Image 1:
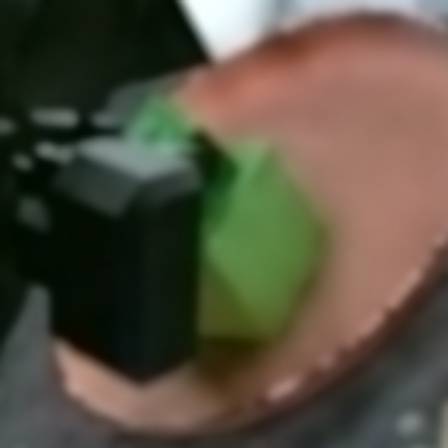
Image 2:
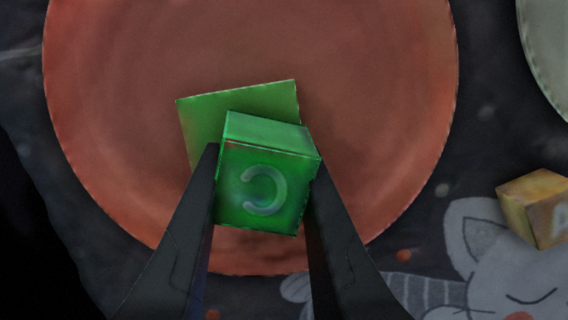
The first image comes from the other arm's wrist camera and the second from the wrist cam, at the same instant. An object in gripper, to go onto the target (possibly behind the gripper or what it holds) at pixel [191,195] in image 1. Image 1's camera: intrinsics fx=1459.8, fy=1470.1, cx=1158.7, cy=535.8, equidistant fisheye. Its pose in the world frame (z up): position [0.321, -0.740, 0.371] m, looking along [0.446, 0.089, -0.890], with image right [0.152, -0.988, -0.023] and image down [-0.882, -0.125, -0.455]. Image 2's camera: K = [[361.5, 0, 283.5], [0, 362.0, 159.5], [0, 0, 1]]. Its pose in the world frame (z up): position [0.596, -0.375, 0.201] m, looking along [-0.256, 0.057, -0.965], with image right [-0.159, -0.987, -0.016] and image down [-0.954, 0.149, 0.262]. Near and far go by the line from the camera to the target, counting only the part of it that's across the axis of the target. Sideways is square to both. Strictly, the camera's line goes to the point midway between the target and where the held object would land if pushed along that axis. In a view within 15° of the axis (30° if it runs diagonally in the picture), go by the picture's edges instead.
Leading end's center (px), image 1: [194, 187]
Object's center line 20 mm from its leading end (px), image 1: [165, 160]
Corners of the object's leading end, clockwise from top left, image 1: [199, 135], [246, 170], [190, 243], [144, 205]
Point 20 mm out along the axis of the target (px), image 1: [164, 159]
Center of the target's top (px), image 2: [245, 149]
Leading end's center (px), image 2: [259, 152]
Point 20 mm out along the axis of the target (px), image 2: [238, 161]
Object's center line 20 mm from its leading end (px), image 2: [261, 175]
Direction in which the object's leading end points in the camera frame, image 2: [-0.09, -0.42, 0.90]
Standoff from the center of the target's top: 6 mm
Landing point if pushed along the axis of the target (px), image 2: [260, 149]
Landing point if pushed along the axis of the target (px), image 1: [202, 198]

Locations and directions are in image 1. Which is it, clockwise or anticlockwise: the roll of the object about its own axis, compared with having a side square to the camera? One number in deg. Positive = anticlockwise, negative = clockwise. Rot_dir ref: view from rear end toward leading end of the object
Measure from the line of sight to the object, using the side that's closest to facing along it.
4

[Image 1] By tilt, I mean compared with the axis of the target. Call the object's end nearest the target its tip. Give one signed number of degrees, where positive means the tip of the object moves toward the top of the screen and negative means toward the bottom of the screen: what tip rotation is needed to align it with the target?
-6

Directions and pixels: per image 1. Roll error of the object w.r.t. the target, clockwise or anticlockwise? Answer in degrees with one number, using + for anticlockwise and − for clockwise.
-23

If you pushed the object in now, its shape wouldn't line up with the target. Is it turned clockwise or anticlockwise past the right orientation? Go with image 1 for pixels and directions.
It's turned clockwise past it.

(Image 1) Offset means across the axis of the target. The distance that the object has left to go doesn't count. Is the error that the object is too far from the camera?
No

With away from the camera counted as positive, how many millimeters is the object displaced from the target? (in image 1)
-6 mm

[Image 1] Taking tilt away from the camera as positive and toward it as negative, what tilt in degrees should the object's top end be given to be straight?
+9°
